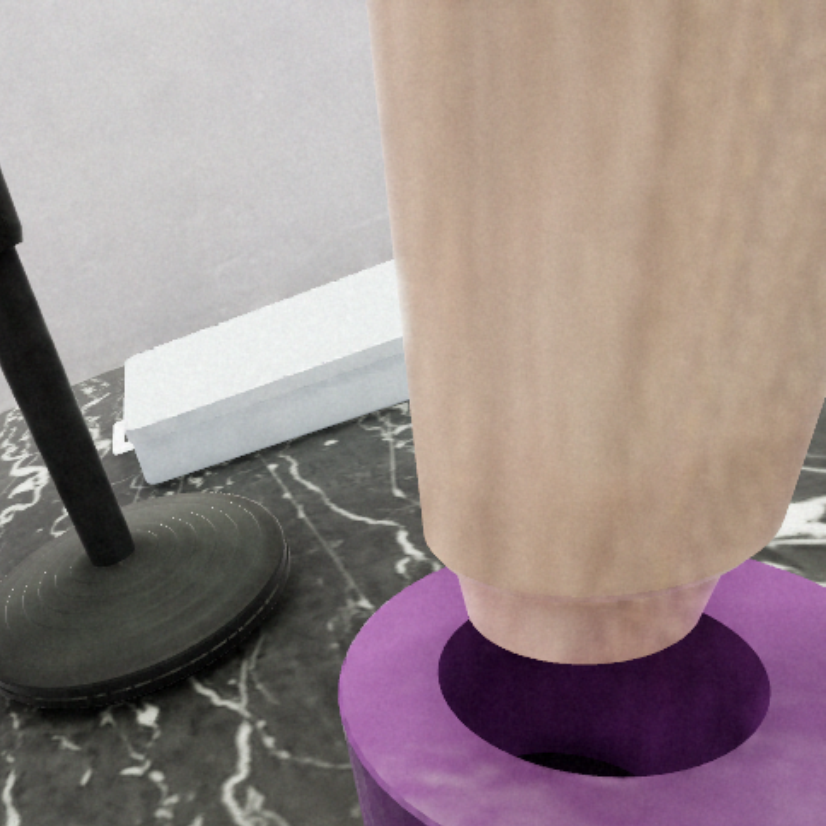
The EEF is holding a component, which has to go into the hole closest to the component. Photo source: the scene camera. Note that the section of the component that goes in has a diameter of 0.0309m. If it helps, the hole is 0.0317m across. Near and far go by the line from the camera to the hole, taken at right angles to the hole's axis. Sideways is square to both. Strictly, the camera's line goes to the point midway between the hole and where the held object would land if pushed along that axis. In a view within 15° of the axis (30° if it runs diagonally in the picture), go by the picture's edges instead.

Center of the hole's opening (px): (585, 668)
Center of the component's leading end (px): (574, 606)
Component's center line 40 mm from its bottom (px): (608, 185)
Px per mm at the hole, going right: 10.3
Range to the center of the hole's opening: 8.7 cm
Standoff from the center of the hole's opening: 7 mm
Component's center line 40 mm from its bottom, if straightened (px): (614, 185)
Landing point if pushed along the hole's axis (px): (569, 655)
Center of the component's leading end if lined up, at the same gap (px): (591, 618)
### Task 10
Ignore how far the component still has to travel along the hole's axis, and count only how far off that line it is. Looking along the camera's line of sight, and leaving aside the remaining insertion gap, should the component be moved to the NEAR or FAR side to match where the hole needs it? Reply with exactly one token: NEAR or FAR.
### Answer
NEAR
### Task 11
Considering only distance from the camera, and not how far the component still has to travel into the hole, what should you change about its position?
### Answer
Move it closer to the camera
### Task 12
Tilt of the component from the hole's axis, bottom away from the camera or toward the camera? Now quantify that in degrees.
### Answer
Toward, 1°
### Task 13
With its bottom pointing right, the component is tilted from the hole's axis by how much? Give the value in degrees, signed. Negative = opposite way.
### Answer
1
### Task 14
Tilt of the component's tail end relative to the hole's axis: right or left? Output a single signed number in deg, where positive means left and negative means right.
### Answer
1
